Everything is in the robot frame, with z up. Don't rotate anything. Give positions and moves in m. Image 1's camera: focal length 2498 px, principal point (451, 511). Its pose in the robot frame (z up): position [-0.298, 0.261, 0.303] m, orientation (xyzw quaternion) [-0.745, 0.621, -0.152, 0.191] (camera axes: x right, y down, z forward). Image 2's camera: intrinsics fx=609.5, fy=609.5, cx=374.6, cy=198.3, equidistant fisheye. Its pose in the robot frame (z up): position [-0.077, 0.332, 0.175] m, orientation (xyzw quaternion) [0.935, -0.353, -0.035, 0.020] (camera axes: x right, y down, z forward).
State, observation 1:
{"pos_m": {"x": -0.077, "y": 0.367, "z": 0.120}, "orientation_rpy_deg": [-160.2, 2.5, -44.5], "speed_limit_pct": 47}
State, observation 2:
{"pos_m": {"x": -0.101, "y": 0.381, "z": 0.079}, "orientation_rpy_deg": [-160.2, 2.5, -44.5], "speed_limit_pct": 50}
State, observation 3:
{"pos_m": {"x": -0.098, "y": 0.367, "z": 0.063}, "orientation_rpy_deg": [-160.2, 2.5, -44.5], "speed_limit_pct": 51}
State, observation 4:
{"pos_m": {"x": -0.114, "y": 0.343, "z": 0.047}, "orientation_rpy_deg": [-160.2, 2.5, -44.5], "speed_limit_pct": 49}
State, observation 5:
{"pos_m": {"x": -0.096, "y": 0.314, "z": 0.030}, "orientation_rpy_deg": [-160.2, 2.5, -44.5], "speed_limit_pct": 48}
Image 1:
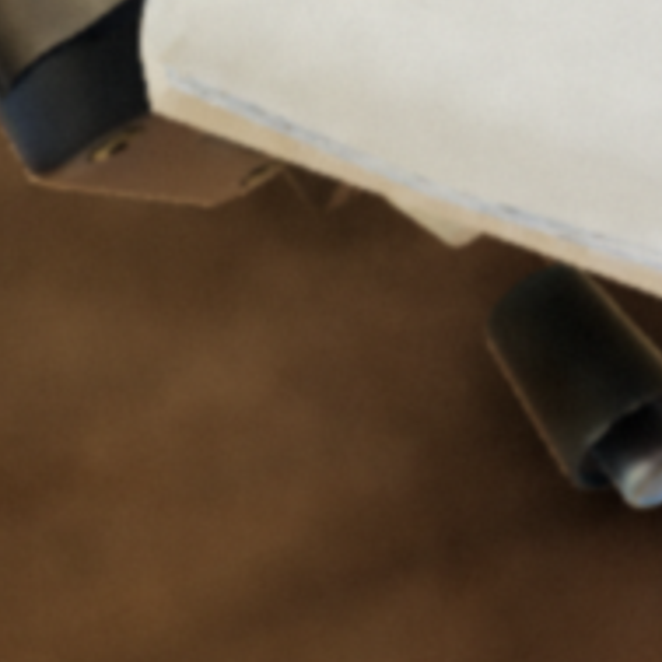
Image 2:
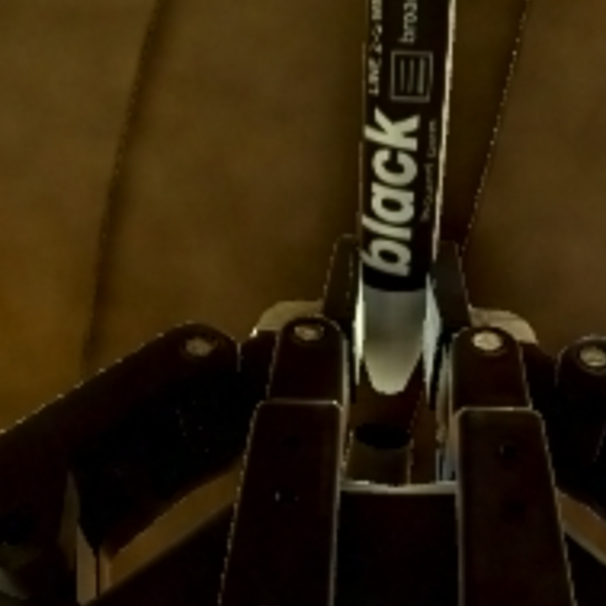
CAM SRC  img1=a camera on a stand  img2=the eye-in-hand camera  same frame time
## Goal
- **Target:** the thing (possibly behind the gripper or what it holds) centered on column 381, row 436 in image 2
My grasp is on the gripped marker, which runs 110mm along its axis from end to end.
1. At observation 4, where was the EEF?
{"x": -0.114, "y": 0.343, "z": 0.047}
